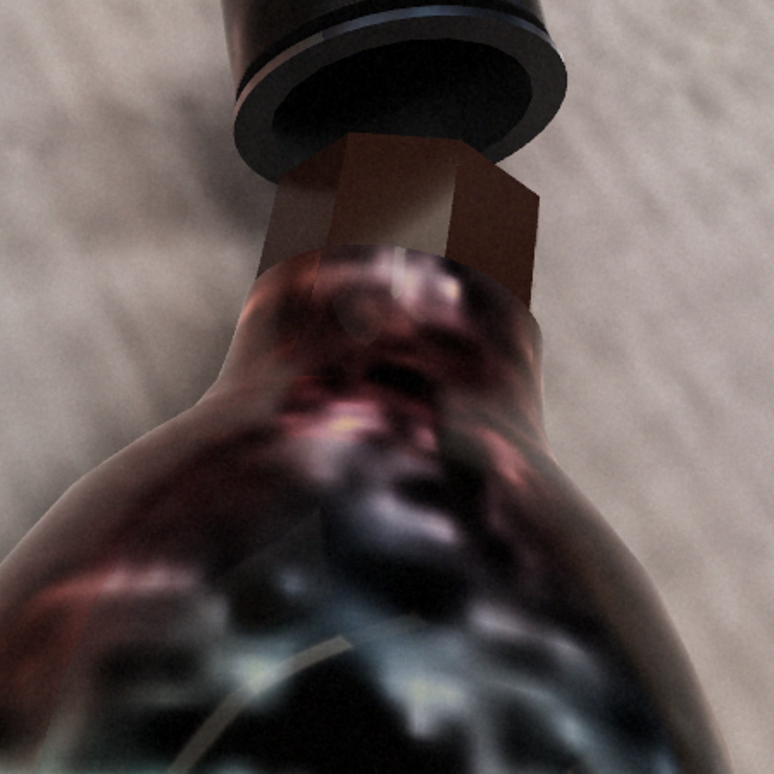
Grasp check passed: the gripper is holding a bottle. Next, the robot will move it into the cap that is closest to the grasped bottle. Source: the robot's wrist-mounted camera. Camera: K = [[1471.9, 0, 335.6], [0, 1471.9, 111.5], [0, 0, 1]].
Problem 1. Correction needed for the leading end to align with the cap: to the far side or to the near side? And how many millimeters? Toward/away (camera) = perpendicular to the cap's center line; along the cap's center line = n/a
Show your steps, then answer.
Leading end at (410, 218), cap at (401, 115)
Gap along the axis ≈ 7.9 mm
Pushed straight in, it lands at (395, 145)
Its miss has a component of 28.4 px to the far side
Scale that way ≈ 5.32 px/mm
Offset = 28.4 / 5.32 = 5.3 mm
Final answer: 5.3 mm to the near side

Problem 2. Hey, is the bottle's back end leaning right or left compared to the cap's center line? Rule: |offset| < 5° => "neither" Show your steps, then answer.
Leading end at (410, 218)
30 mm back along its center line: (364, 518)
If it were straight, that would be at (477, 541)
The difference has a component of 103.8 px left
At about 12.43 px/mm, that's 103.8 / 12.43 = 8.4 mm
Its back end leans asin(8.4 / 30) = 16° that way, so its leading end points right
Final answer: left

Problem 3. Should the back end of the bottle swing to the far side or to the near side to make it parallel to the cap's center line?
far side

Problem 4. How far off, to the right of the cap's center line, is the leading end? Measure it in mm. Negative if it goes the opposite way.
-1.2
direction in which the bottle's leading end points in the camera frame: [0.15, -0.74, 0.65]
